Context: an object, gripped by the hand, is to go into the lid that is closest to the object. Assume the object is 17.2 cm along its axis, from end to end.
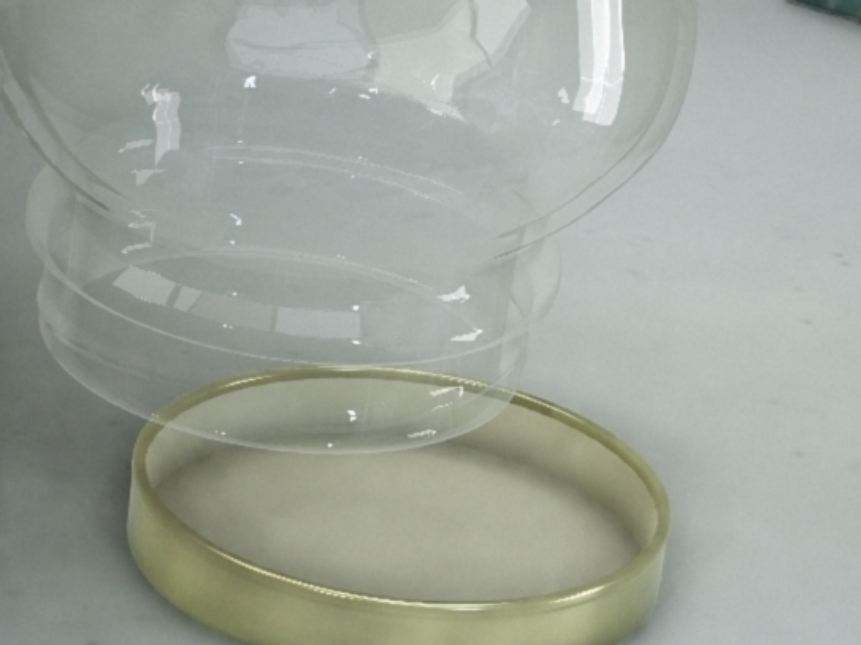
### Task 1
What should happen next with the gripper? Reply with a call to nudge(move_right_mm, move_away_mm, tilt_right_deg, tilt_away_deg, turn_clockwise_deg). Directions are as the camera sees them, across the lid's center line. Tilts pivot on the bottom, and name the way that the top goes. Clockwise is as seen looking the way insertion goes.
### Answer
nudge(16.7, -3.6, -1, 0, 0)
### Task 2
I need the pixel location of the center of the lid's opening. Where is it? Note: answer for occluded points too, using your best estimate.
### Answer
(404, 478)
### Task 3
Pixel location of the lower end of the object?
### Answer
(280, 348)
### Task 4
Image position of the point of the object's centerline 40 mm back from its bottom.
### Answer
(320, 40)
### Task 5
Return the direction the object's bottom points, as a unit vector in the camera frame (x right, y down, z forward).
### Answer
[-0.15, 0.89, 0.43]
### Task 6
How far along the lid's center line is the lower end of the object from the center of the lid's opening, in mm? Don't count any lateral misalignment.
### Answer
13.6 mm
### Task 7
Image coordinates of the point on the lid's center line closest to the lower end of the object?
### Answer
(417, 377)
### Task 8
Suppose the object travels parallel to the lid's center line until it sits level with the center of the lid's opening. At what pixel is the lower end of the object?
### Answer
(269, 449)
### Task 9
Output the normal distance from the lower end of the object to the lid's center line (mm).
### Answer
17.1 mm
